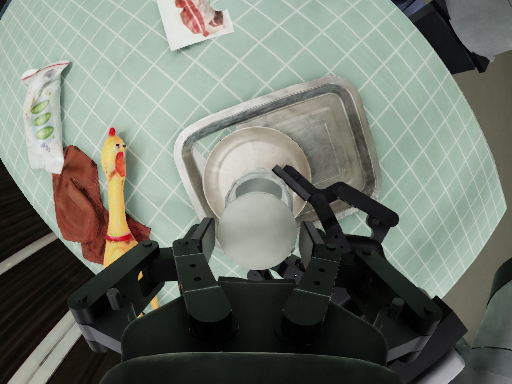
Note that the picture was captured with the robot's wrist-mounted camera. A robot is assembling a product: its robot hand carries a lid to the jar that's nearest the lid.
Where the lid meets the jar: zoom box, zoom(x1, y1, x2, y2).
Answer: zoom(170, 130, 340, 300)
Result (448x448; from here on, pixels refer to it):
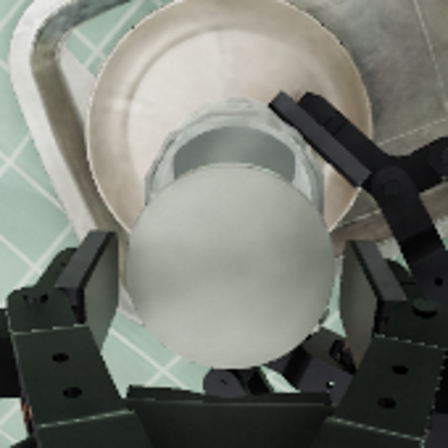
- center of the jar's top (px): (234, 202)
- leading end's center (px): (236, 265)
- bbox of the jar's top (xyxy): [152, 119, 318, 278]
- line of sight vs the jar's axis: 17°
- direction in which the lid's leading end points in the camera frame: [0.01, -0.05, 1.00]
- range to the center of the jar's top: 16.3 cm
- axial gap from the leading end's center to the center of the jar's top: 7.4 mm
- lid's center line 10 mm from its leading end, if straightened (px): (237, 281)
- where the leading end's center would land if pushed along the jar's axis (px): (236, 255)

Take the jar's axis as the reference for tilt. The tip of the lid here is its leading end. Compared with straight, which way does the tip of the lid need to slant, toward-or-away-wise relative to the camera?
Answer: Toward the camera

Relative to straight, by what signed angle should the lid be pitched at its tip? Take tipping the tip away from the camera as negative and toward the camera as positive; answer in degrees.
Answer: +11°

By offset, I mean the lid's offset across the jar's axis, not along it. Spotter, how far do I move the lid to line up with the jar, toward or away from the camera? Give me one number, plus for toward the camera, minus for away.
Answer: +15.4 mm
